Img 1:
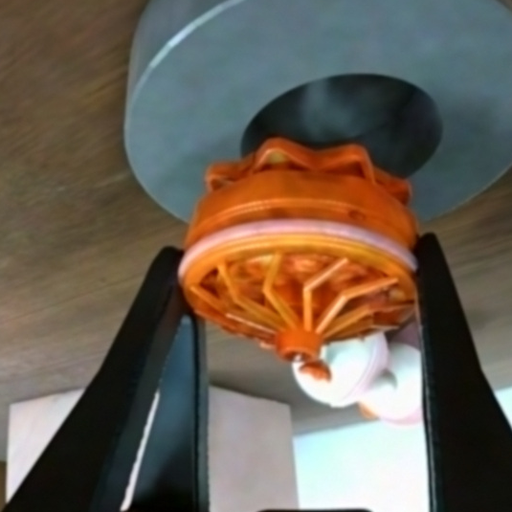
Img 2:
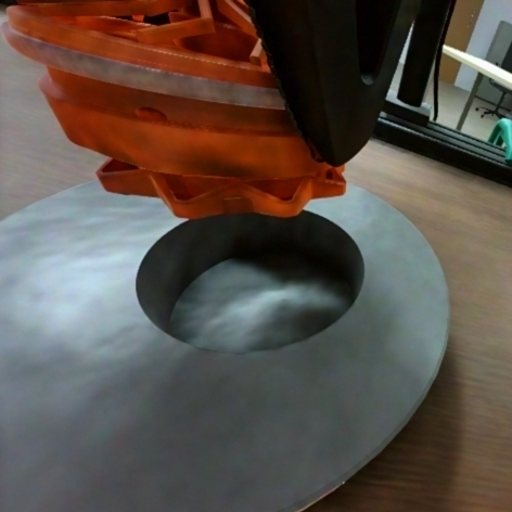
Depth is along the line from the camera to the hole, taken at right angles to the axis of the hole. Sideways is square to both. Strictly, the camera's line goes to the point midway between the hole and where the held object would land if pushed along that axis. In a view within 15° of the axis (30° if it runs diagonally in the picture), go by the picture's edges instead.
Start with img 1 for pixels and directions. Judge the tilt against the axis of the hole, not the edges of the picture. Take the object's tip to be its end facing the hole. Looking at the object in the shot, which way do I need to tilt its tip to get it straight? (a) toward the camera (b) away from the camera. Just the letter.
a

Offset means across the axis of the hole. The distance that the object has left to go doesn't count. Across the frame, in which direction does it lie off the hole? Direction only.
left

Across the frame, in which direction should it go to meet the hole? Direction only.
right

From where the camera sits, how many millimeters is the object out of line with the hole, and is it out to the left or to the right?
11.7 mm, to the left

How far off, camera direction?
6.4 mm too close to the camera.

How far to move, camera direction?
6.4 mm away from the camera.

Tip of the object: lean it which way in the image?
Left
